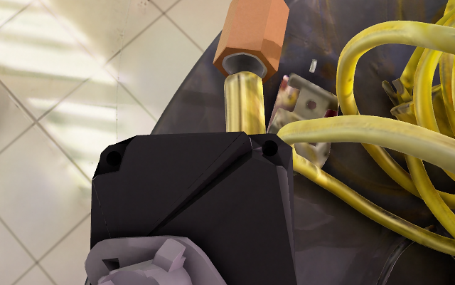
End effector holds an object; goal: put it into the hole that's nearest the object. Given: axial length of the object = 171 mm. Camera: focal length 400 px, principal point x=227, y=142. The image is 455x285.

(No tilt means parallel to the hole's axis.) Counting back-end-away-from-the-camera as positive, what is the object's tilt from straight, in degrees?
15 degrees
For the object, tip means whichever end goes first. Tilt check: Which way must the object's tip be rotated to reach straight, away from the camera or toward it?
The tip must be rotated 15° away from the camera.
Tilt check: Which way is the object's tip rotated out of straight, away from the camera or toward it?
The tip is rotated 15° toward the camera.
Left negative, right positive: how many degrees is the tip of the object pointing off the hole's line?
-16°
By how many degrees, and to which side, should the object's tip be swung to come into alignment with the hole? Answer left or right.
16 degrees, right
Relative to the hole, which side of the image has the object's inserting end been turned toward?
Left
